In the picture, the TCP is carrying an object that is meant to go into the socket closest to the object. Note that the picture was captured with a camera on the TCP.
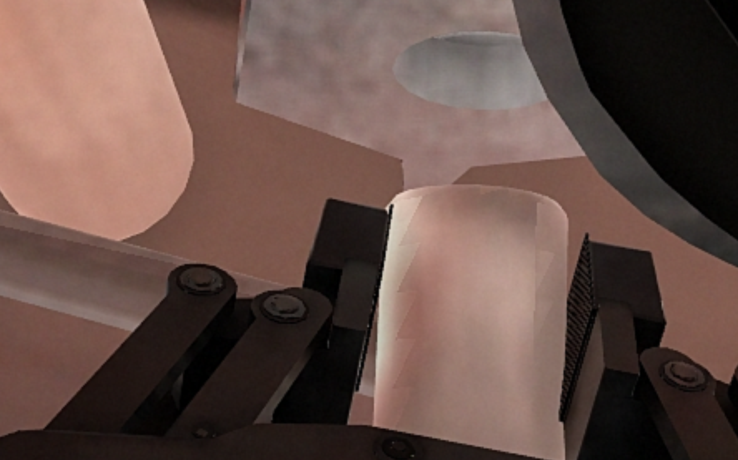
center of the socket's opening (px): [484, 72]
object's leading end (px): [475, 204]
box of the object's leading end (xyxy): [384, 182, 567, 224]
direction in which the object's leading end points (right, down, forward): [0.05, -0.96, 0.26]
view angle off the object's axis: 77°
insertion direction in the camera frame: [0.04, -0.92, 0.38]
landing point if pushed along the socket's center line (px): [479, 72]
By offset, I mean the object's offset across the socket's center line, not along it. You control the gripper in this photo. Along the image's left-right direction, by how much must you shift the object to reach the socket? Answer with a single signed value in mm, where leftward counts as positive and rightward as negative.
-0.7 mm
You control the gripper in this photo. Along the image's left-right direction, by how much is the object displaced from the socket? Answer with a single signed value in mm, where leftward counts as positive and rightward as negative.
+0.7 mm
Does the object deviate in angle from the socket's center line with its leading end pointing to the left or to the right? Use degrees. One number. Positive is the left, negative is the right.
-1
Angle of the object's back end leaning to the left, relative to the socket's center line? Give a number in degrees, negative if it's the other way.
1
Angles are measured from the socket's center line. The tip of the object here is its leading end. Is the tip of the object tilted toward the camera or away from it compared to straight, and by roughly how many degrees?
Toward the camera, 7°
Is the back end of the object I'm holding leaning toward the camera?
No.
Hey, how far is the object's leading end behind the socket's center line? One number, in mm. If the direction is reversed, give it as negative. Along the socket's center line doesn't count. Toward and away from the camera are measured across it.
0.1
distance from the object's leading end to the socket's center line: 0.7 mm
